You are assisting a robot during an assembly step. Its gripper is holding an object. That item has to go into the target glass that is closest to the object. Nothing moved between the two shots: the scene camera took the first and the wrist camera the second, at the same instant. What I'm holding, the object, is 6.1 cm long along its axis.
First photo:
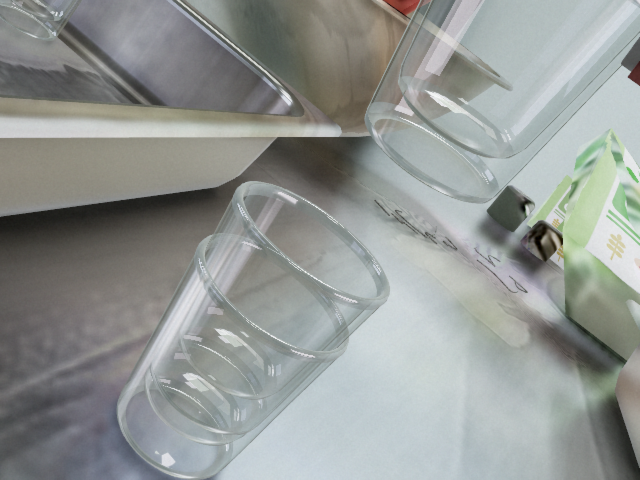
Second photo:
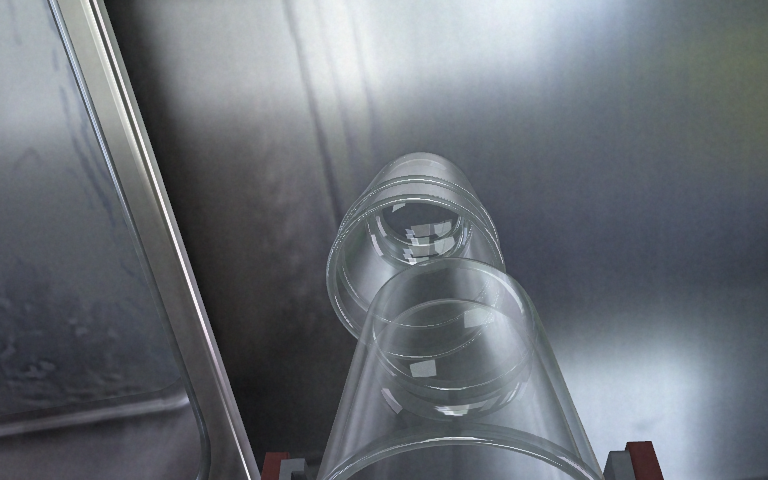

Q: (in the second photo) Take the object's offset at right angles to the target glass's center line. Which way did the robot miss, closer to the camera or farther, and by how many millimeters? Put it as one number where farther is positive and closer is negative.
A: -5 mm

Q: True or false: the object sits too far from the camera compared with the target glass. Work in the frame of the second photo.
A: False

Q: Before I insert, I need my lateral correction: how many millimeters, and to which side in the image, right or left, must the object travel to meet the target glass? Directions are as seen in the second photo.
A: 9 mm, left

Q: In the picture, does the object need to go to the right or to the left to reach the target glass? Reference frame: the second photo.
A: It needs to go to the left.

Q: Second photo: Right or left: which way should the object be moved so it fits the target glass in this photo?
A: left

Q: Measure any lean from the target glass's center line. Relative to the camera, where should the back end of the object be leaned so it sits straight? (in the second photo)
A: Toward the camera

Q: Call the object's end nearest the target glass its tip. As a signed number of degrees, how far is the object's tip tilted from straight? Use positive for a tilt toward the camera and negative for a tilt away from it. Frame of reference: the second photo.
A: +10°
